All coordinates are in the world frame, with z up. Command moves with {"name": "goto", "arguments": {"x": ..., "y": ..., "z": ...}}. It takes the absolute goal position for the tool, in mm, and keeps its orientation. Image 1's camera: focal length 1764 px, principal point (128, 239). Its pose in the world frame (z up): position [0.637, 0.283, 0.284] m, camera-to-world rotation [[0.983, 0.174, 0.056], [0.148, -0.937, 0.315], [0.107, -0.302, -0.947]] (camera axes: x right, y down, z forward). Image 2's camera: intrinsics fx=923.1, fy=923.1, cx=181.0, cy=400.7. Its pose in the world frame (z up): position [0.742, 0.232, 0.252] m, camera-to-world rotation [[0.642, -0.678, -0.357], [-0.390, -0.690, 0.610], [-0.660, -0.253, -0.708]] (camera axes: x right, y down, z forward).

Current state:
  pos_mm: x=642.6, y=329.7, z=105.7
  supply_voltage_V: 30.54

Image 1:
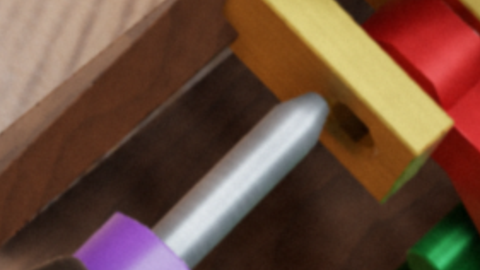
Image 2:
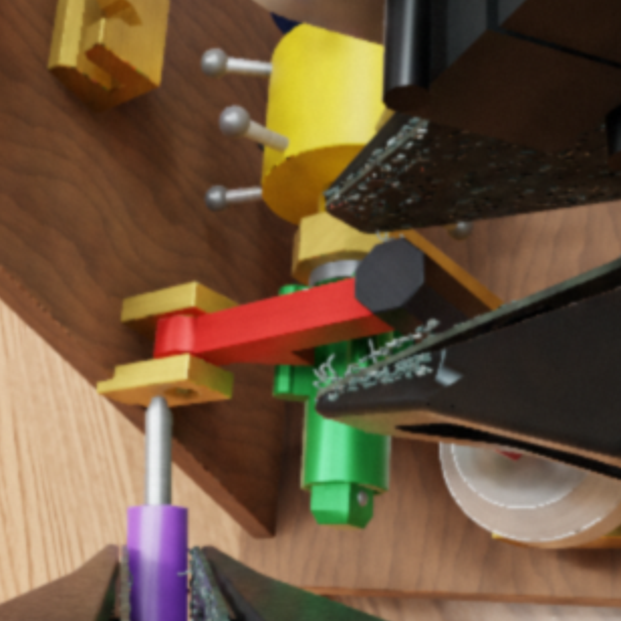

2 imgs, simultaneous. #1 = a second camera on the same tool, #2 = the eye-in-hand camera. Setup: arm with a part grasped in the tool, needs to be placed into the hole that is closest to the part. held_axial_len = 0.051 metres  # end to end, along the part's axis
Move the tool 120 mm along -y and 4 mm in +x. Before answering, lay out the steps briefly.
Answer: Now at x=642.6, y=329.7, z=105.7
Move by x=4.0, y=-120.0, z=0.0
x: 642.6 + 4.0 = 646.6
y: 329.7 - 120.0 = 209.7
z: 105.7 + 0.0 = 105.7
Final answer: {"name": "goto", "arguments": {"x": 646.6, "y": 209.7, "z": 105.7}}
